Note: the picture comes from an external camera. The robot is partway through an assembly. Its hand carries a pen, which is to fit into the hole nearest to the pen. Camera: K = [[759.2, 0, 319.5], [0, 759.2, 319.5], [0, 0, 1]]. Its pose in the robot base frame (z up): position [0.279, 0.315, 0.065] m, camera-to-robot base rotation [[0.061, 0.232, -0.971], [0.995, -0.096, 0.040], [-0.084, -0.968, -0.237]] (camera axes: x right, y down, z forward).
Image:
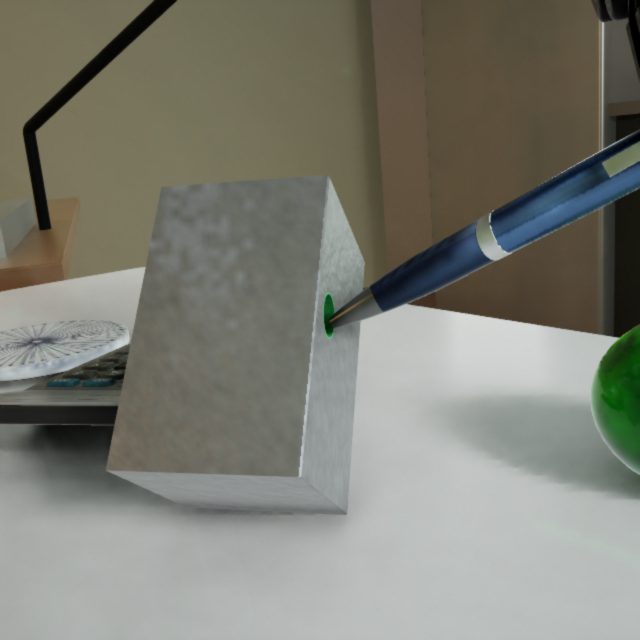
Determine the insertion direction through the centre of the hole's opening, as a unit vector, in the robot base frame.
[-0.31, -0.95, 0.00]
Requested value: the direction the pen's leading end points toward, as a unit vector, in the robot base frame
[-0.16, -0.89, -0.43]
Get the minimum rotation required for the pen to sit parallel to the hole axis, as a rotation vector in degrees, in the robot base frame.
[-24, 8, -7]
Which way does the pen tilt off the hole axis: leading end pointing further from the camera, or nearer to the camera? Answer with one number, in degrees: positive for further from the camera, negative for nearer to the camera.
0
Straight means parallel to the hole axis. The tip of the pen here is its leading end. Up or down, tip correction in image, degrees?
Up 26°
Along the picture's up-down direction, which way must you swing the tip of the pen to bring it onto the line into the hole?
Upward
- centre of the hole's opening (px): [329, 315]
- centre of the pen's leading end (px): [331, 323]
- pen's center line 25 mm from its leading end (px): [411, 280]
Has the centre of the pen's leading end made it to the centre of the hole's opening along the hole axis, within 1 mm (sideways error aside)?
yes
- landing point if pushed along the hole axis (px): [328, 323]
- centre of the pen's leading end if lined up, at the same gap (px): [332, 315]
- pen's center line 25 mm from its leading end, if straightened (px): [422, 321]
